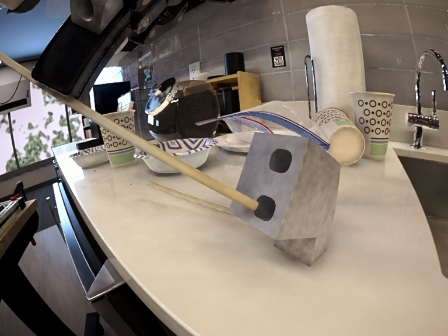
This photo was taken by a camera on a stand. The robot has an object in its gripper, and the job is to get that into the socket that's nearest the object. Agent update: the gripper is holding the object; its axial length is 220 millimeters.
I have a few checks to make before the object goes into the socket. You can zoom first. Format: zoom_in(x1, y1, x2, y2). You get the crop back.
zoom_in(210, 160, 310, 260)
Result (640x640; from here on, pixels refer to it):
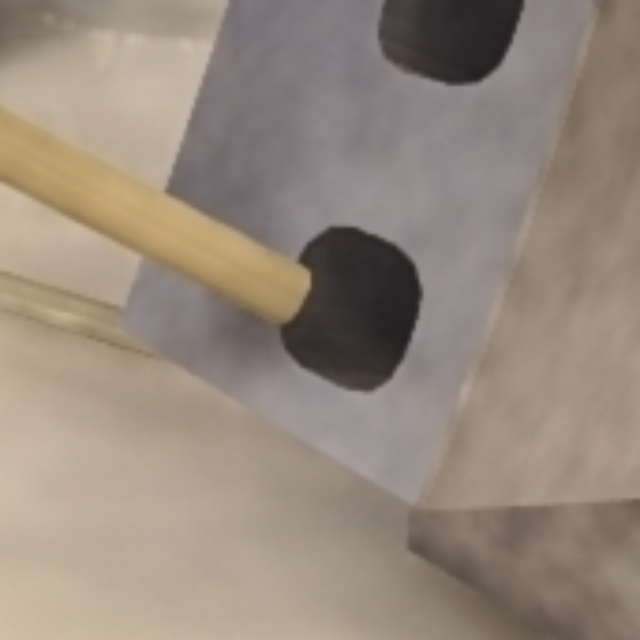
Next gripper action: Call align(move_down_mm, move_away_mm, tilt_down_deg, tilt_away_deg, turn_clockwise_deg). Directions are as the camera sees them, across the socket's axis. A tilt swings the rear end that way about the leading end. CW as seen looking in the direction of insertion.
align(0.4, -3.6, 15, -13, 0)
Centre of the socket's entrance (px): x=347, y=309
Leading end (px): x=284, y=292
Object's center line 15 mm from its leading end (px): x=100, y=195
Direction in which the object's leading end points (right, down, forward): [0.81, 0.48, 0.35]
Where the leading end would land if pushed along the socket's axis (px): x=308, y=297
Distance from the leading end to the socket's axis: 4 mm
